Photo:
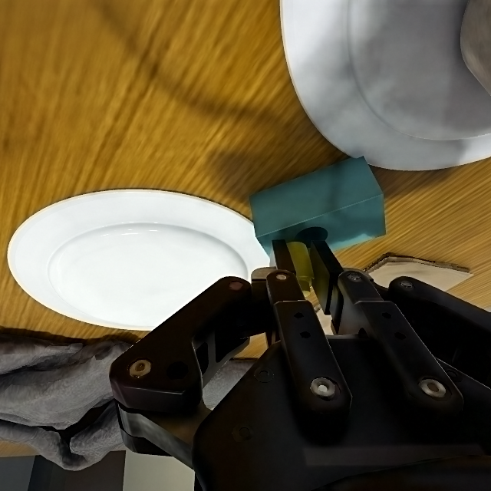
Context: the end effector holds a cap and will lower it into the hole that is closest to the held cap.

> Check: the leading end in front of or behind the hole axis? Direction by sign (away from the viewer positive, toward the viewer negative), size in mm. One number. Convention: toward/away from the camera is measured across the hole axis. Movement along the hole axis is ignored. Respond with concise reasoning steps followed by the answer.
Leading end at (292, 249), hole at (310, 237)
Gap along the axis ≈ 2.8 mm
Pushed straight in, it lands at (291, 244)
Its miss has a component of 1.8 px away from the viewer
Scale that way ≈ 1.05 px/mm
Offset = 1.8 / 1.05 = 1.7 mm
So: 1.7
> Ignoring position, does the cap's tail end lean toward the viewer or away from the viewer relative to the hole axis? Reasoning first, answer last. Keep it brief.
Leading end at (292, 249)
10 mm back along its center line: (295, 264)
If it were straight, that would be at (296, 264)
The difference has a component of 0.6 px away from the viewer
At about 0.99 px/mm, that's 0.6 / 0.99 = 0.6 mm
Its tail end leans asin(0.6 / 10) = 3° that way, so its leading end points toward the viewer
So: away
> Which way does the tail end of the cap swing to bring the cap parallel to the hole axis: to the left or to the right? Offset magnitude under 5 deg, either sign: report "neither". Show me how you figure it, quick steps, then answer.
Leading end at (292, 249)
10 mm back along its center line: (295, 264)
If it were straight, that would be at (296, 264)
The difference has a component of 1.0 px to the left
At about 1.89 px/mm, that's 1.0 / 1.89 = 0.5 mm
Its tail end leans asin(0.5 / 10) = 3° that way, so its leading end points to the right
So: neither
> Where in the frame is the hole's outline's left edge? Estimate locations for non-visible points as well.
(294, 242)
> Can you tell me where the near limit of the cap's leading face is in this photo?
(290, 241)
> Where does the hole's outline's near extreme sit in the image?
(308, 227)
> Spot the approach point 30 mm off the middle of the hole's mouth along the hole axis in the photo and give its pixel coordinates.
(325, 285)
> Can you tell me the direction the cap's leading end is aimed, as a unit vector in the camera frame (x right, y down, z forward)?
[-0.08, -0.84, 0.53]
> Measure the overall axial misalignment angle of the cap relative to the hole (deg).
5 deg
